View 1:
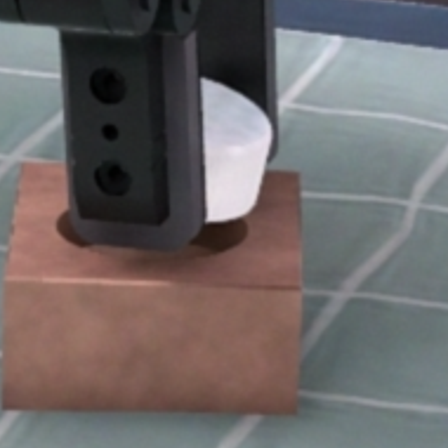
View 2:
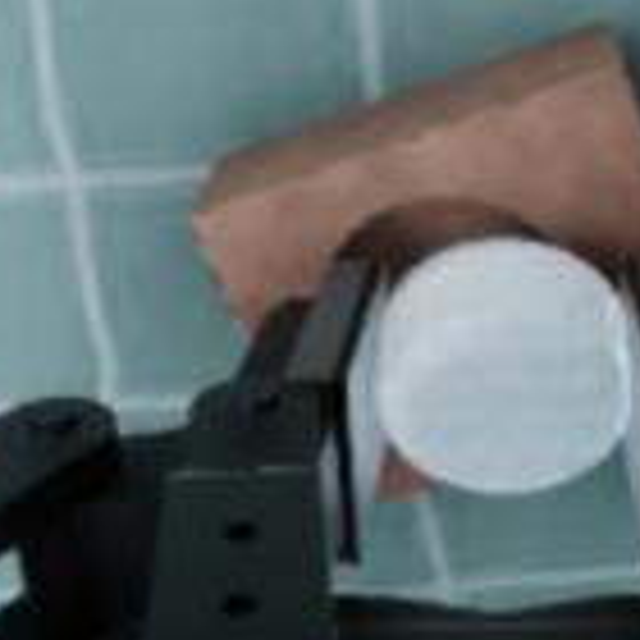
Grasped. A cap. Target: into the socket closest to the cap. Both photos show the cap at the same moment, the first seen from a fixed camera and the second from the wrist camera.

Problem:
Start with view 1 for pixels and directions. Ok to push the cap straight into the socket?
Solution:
No. Swing the cap's rear end 12° left and 6° to the far side, pivoting on its leading end. Shift the cap 3 mm left and 7 mm to the near side. Then guide it straight in.
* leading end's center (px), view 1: x=168, y=179
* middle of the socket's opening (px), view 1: x=152, y=227
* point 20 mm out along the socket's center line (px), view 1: x=155, y=114
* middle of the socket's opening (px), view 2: x=446, y=313
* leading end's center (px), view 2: x=503, y=335
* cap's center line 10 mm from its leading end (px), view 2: x=503, y=389
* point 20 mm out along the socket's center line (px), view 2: x=444, y=390
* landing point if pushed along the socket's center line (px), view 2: x=502, y=312
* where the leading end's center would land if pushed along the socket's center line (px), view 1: x=167, y=214
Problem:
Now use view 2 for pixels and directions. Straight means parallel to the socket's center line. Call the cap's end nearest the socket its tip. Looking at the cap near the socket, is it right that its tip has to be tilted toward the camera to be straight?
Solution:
No
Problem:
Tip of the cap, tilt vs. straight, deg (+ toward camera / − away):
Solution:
13°
